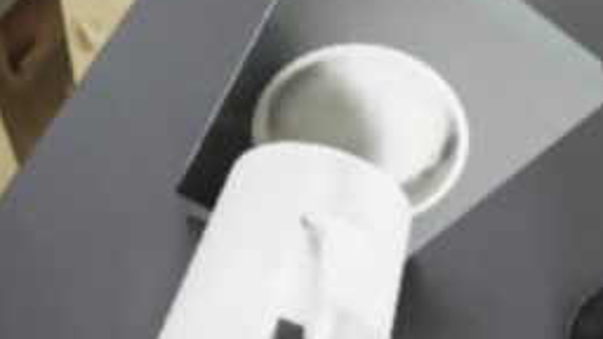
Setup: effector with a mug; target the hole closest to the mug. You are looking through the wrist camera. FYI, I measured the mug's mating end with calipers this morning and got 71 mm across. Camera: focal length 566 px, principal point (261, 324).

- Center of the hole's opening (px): (355, 148)
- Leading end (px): (320, 197)
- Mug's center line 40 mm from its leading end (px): (291, 292)
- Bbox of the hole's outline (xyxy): [260, 53, 458, 219]
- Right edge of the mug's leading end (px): (408, 221)
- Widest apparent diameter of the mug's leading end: 183 px
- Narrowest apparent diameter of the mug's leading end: 91 px
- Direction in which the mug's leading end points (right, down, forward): [0.29, -0.92, 0.26]
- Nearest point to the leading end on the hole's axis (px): (349, 174)
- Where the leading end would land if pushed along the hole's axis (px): (327, 171)
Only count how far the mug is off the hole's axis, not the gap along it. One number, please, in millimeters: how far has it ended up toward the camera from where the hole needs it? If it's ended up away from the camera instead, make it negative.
-13.6 mm
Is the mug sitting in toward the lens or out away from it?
out
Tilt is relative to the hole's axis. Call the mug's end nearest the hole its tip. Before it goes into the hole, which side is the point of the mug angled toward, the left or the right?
It's angled toward the right.
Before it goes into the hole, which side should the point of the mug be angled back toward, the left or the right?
It should be angled back toward the left.
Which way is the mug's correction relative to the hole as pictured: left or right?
Right
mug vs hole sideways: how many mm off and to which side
8.4 mm, left
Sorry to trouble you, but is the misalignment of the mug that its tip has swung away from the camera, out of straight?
No
